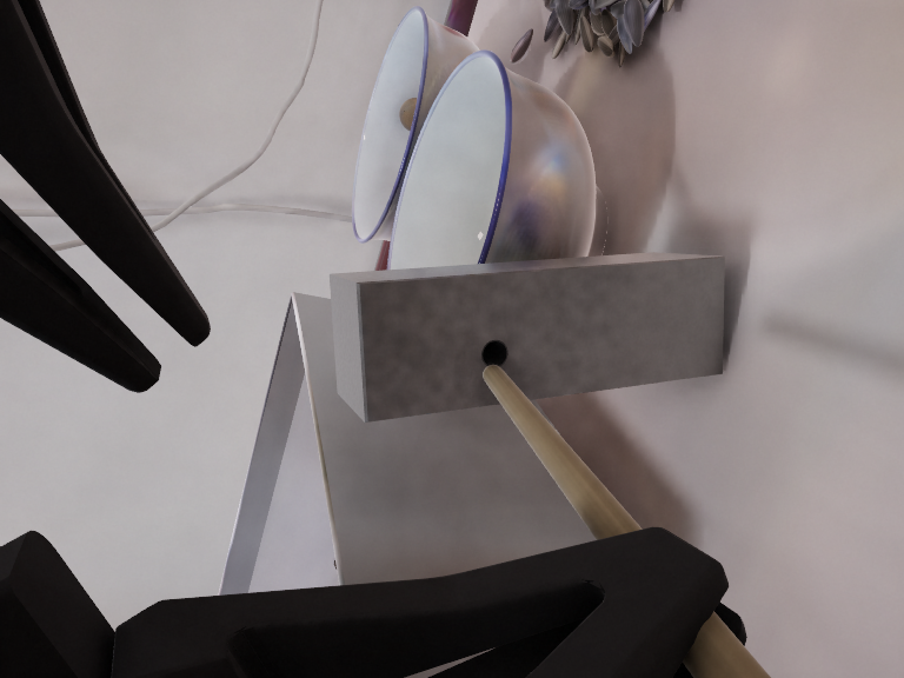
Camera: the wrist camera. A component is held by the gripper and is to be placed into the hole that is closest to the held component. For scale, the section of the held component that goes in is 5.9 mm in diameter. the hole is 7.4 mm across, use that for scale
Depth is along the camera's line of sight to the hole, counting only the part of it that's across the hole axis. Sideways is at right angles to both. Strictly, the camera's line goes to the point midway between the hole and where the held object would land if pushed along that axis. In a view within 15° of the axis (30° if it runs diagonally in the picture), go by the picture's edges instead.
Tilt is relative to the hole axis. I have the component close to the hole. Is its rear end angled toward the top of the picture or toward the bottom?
Bottom

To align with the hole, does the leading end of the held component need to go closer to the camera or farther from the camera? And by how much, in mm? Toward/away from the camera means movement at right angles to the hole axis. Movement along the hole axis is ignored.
farther, 4.1 mm

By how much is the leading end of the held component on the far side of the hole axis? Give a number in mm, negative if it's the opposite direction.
-4.1

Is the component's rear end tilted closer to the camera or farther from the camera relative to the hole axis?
closer

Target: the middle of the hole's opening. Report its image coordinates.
(494, 354)

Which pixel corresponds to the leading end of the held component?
(491, 373)

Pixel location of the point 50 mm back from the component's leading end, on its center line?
(548, 445)

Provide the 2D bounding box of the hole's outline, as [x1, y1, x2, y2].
[482, 341, 506, 366]

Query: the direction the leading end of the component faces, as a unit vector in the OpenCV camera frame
[-0.19, -0.26, 0.95]

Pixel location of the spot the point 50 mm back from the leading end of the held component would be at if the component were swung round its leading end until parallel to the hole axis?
(585, 417)

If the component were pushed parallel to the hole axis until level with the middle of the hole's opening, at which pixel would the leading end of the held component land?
(475, 365)
